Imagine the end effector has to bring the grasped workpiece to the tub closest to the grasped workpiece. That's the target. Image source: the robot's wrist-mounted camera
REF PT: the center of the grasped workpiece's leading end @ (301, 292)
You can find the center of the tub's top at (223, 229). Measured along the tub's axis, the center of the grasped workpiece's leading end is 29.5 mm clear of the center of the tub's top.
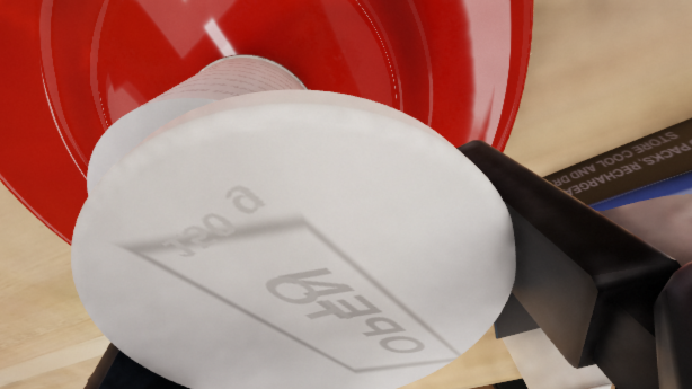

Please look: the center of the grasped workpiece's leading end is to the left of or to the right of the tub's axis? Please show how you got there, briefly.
Leading end at (301, 292), tub at (223, 229)
Gap along the axis ≈ 29.5 mm
Pushed straight on, it lands at (301, 217)
Its miss has a component of 74.3 px to the right
Scale that way ≈ 3.31 px/mm
Offset = 74.3 / 3.31 = 22.4 mm
Answer: right
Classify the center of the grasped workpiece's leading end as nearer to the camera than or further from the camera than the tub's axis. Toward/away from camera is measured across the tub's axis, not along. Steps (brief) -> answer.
Leading end at (301, 292), tub at (223, 229)
Gap along the axis ≈ 29.5 mm
Pushed straight on, it lands at (301, 217)
Its miss has a component of 26.4 px nearer to the camera
Scale that way ≈ 2.62 px/mm
Offset = 26.4 / 2.62 = 10.1 mm
Answer: nearer
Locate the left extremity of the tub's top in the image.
(87, 204)
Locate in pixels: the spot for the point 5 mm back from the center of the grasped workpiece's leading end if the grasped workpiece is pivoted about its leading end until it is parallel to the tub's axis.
(302, 310)
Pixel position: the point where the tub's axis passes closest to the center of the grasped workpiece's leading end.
(195, 306)
